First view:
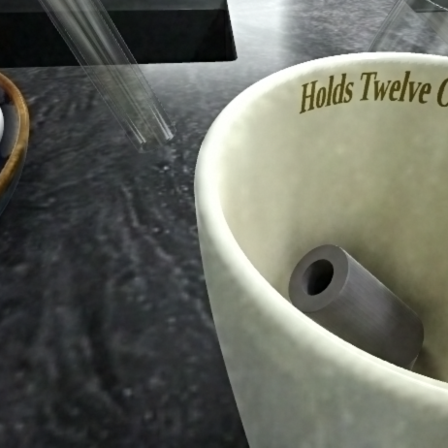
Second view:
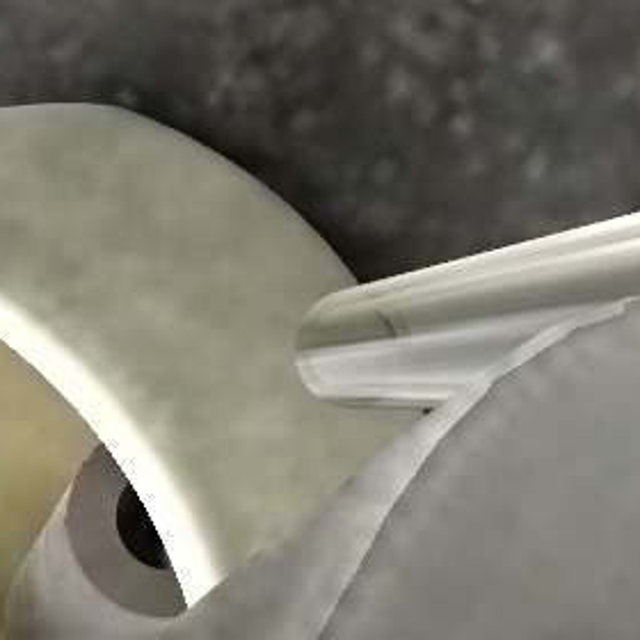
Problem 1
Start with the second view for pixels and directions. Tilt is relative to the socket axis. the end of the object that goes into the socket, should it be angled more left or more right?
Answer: left

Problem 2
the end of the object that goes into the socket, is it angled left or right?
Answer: right

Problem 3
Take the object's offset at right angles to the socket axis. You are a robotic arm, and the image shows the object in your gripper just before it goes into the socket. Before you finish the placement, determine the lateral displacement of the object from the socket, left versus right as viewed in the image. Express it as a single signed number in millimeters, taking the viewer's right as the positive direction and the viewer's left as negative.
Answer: +4.0 mm

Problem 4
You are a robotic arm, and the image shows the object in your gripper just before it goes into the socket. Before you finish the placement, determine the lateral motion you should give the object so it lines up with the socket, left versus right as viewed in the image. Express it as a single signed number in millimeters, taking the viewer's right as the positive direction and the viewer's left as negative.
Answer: -4.0 mm

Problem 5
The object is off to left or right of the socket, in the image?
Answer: Right

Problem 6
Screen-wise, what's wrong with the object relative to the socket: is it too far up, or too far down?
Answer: It's too far down on the screen.

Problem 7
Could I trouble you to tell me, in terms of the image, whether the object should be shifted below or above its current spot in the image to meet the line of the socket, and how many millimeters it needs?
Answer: Above, 1.7 mm

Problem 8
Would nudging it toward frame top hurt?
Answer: No

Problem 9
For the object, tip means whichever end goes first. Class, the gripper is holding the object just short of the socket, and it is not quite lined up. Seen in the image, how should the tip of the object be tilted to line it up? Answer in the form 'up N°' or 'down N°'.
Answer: down 18°
